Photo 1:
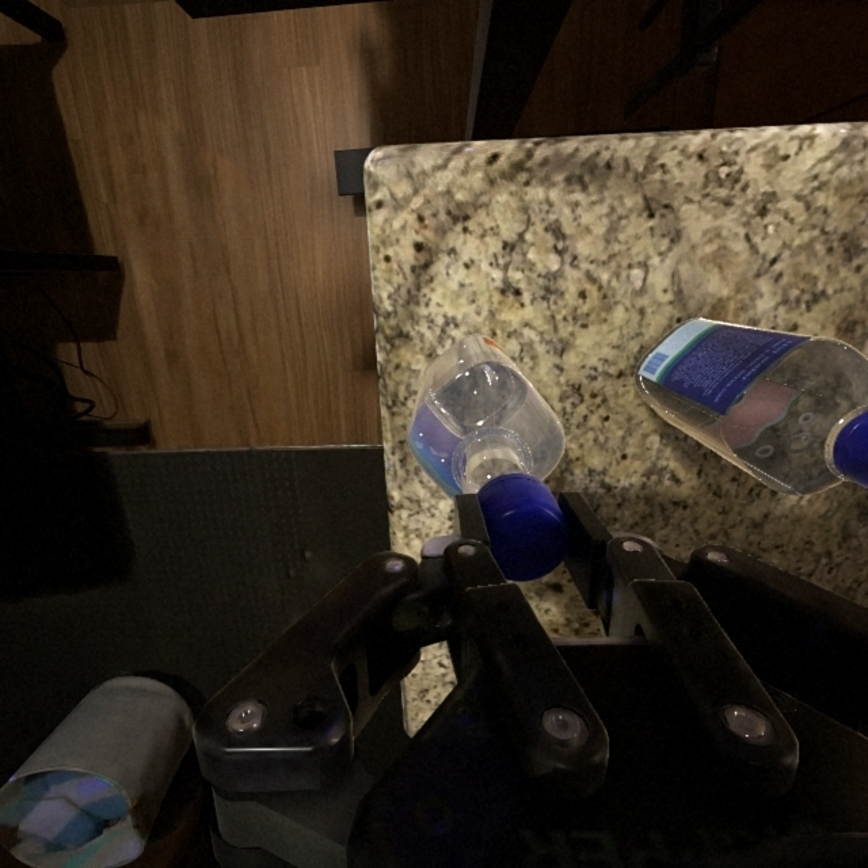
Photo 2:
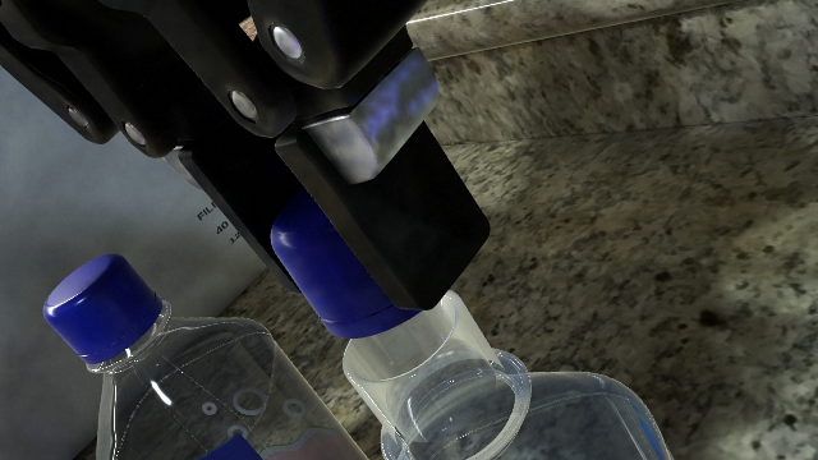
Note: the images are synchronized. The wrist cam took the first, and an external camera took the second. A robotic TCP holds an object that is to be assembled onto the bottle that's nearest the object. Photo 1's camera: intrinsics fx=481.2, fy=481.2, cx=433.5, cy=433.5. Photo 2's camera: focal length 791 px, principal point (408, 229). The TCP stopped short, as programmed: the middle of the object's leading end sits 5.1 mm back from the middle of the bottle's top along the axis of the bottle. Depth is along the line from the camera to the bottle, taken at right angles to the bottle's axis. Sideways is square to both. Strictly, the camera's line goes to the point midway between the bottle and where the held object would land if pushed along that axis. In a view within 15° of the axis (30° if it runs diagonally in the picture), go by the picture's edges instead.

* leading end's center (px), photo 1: (512, 511)
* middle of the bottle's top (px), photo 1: (497, 486)
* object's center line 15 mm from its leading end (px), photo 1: (520, 534)
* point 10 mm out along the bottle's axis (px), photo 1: (499, 498)
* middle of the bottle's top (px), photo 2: (402, 334)
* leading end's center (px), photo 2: (395, 283)
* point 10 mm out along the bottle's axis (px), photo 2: (375, 295)
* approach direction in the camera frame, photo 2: [0.47, 0.76, 0.45]
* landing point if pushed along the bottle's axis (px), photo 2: (407, 302)
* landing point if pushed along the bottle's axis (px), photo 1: (510, 505)
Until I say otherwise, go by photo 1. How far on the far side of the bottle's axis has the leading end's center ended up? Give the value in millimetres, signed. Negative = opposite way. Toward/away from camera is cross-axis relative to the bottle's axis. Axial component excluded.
8.6
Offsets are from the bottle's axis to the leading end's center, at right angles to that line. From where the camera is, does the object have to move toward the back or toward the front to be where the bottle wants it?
front
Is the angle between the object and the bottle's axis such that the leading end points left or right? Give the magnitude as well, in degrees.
2° left
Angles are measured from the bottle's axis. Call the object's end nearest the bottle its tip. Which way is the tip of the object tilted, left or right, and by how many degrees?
Left, 2 degrees
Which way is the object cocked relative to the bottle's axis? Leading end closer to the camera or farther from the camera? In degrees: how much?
3° closer
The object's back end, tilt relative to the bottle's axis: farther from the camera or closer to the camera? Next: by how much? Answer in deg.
3° farther
